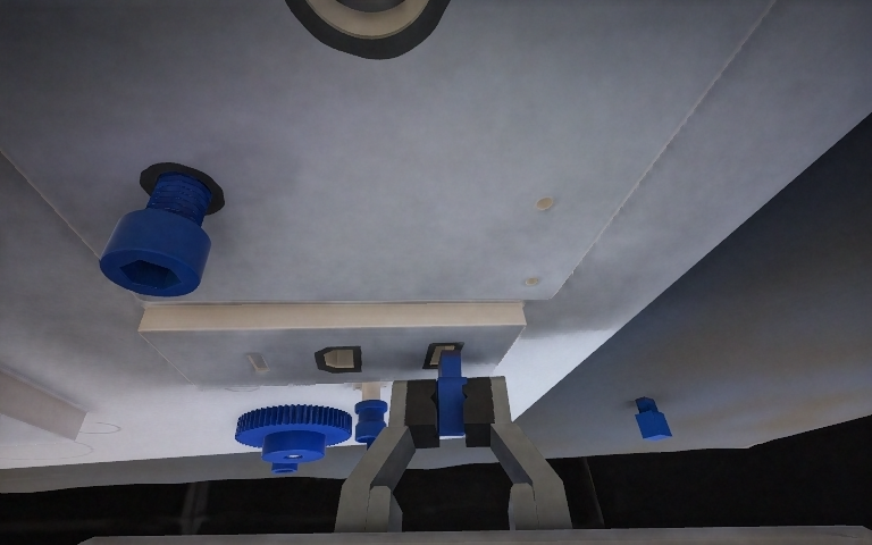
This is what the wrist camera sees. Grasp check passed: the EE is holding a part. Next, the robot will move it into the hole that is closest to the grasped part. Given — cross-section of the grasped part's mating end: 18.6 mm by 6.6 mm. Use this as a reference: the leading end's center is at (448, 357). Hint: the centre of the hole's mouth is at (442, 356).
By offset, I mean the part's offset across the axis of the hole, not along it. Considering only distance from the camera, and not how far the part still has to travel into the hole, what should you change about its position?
Move it farther from the camera
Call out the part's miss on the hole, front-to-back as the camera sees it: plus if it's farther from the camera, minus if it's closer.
-2 mm
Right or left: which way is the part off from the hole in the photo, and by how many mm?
Right, 2 mm
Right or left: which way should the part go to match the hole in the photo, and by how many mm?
Left, 2 mm
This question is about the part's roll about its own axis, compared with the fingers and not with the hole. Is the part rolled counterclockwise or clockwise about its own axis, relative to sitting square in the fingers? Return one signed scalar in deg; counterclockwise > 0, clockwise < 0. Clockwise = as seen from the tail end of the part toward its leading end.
-9
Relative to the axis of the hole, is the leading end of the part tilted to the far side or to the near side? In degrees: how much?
5 degrees to the near side
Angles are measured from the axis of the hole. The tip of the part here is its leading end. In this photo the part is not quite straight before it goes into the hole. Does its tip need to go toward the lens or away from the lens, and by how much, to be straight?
Away from the lens, 5°
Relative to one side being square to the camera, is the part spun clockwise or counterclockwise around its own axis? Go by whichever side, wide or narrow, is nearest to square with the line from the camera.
clockwise
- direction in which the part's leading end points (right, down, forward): [-0.02, -0.87, 0.49]
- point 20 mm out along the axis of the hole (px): (447, 411)
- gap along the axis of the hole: 2 mm
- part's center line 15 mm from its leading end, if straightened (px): (453, 399)
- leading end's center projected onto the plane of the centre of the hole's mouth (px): (447, 353)
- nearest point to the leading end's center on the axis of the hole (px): (442, 360)
